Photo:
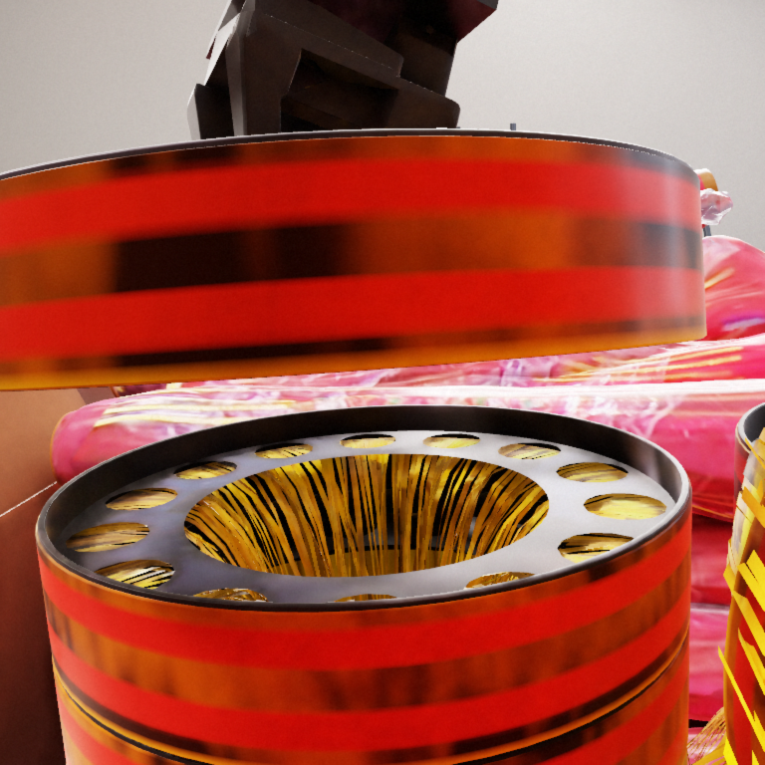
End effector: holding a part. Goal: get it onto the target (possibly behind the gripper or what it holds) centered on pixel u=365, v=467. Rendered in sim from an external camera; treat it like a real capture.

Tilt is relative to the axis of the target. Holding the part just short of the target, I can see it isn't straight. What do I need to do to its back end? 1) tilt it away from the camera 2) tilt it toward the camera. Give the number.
2

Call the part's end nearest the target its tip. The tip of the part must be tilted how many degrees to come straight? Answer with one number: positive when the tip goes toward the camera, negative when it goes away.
-7°

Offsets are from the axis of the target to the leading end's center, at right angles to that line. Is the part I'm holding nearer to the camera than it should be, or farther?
It's nearer than it should be.

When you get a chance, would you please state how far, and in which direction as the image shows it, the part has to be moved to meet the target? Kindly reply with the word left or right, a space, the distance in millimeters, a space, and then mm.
right 7 mm

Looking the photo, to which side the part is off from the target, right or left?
Left
